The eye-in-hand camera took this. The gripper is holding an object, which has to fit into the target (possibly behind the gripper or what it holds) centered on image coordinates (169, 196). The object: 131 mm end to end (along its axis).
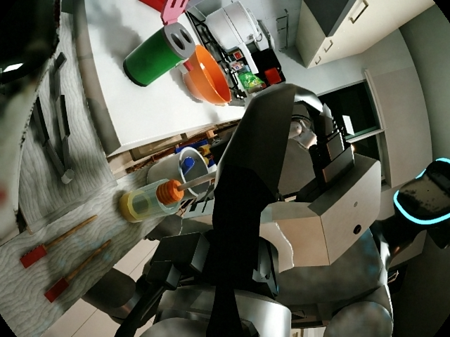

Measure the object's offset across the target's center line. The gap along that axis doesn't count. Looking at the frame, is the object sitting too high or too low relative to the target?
Too high
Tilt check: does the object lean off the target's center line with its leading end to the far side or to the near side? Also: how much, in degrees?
Near side, 7°
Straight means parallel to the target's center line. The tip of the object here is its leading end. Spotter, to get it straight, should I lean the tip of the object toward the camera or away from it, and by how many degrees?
Away from the camera, 7°
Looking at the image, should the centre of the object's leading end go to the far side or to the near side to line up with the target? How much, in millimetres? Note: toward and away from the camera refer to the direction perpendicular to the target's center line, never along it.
Far side, 14 mm
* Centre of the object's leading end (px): (161, 195)
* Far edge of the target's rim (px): (177, 193)
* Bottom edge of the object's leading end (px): (165, 204)
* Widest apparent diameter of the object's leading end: 19 px
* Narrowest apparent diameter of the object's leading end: 11 px
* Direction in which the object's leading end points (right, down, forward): [-0.89, 0.36, 0.28]
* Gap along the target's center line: 2 mm
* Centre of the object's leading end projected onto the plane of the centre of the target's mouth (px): (160, 195)
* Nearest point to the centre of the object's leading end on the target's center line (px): (170, 195)
